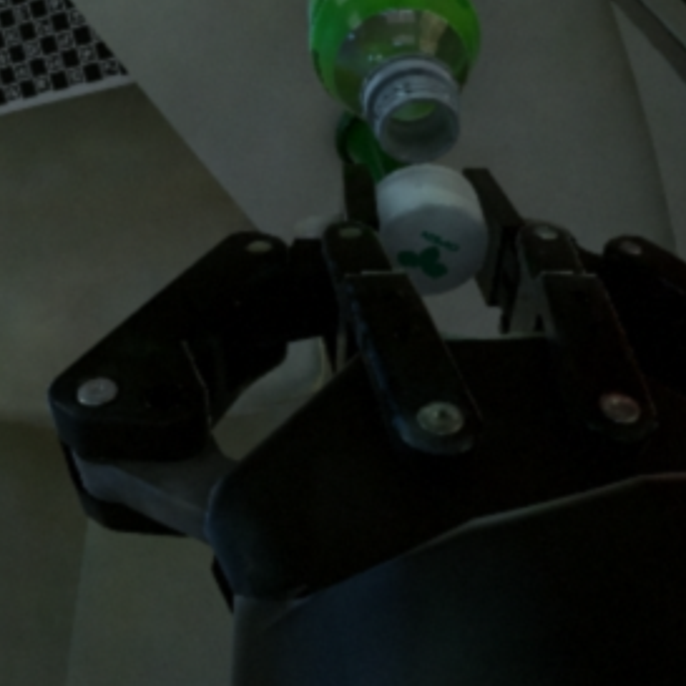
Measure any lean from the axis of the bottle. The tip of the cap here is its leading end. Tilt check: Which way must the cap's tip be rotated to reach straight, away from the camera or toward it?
The tip must be rotated 6° toward the camera.
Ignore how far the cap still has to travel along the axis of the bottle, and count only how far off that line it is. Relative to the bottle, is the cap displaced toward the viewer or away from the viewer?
Toward the viewer
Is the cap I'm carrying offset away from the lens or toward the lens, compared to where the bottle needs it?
It's offset toward the lens.
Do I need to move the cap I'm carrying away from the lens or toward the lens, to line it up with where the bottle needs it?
I need to move it away from the lens.
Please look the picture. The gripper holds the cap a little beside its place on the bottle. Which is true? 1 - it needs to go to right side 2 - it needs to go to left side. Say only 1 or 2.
1
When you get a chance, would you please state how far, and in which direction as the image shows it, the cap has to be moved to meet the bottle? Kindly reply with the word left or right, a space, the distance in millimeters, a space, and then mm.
right 4.5 mm
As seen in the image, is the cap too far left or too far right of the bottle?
Too far left
